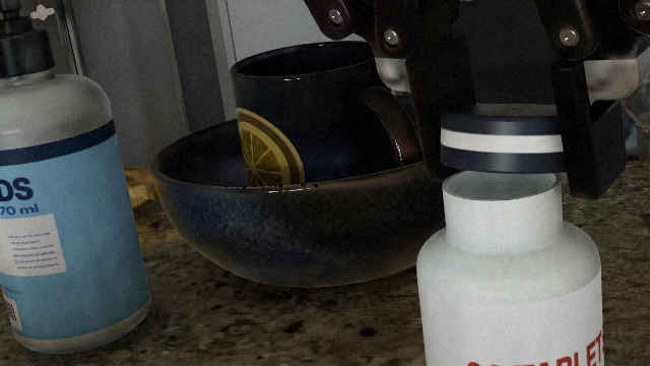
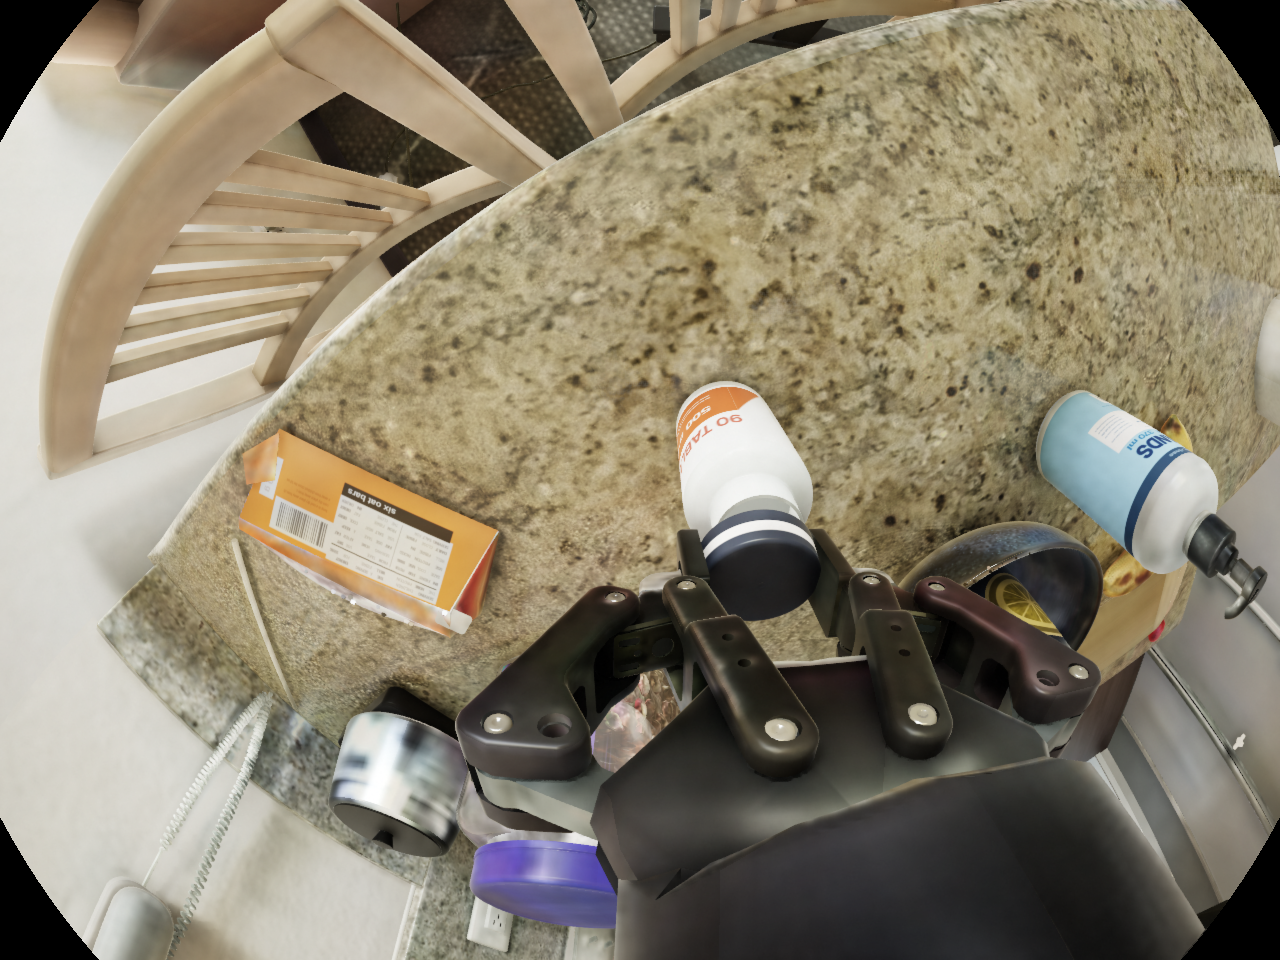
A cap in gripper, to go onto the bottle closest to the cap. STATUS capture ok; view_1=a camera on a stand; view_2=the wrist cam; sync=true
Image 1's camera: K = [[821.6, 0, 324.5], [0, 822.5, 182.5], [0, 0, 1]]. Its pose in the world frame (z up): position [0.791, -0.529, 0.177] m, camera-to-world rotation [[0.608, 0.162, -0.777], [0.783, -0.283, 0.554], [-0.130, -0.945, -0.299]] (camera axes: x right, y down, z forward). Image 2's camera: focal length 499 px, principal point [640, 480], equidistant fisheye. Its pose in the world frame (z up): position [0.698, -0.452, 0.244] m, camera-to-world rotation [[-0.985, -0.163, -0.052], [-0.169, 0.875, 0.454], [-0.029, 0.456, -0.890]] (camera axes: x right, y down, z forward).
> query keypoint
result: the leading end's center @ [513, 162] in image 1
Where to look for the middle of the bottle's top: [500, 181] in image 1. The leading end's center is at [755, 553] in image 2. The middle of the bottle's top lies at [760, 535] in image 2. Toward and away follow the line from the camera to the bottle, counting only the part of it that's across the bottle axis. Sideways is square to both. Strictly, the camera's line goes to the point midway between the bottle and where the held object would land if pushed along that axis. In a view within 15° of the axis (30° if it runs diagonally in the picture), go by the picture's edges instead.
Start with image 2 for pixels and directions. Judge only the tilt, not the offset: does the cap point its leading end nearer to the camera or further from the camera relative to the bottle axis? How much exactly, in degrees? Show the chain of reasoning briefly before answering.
If it were straight, the cap would be seen about 37° from end-on
It's seen about 47° from end-on
Its rear end leans 47 - 37 = 10° further from the camera, so its leading end points nearer to the camera
=> 10° nearer
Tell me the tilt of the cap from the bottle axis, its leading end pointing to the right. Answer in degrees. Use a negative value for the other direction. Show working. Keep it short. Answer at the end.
Leading end at [755, 553]
10 mm back along its center line: [759, 575]
If it were straight, that would be at [760, 571]
The difference has a component of 1.9 px to the left
At about 3.1 px/mm, that's 1.9 / 3.1 = 0.6 mm
Its rear end leans asin(0.6 / 10) = 3° that way, so its leading end points to the right
=> 3
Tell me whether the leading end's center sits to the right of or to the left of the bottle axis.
Left
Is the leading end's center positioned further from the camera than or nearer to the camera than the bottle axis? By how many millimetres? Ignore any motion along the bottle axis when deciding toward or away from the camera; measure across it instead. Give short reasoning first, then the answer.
Image 2: leading end at [755, 553], bottle at [760, 535]
Image 1: leading end at [513, 162], bottle at [500, 181]
Let g be the gap along the axis, d the offset away from image 2's camera, and s the offset to the right in image 2
s ≈ -3.2 mm
In image 2 it looks 5.2 mm out along the axis: 0.58 g + 0.82 d + 0.01 s = 5.2
In image 1 it looks 4.9 mm out along the axis: 0.95 g + 0.31 d + 0.06 s = 4.9
Solving: g = 4.3 mm, d = 3.4 mm
=> 3.4 mm further
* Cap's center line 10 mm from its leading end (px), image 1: [514, 125]
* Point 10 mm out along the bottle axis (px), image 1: [498, 145]
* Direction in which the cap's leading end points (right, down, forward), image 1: [0.01, 0.98, 0.18]
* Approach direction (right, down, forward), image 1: [0.13, 0.95, 0.30]
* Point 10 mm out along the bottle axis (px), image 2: [765, 552]
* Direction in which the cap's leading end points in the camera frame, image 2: [0.03, -0.60, 0.80]
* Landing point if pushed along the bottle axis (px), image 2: [753, 546]
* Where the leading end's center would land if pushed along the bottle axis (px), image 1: [514, 176]
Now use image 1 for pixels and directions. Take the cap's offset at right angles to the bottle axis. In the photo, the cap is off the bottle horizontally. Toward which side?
The right side
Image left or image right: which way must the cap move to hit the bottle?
Image left
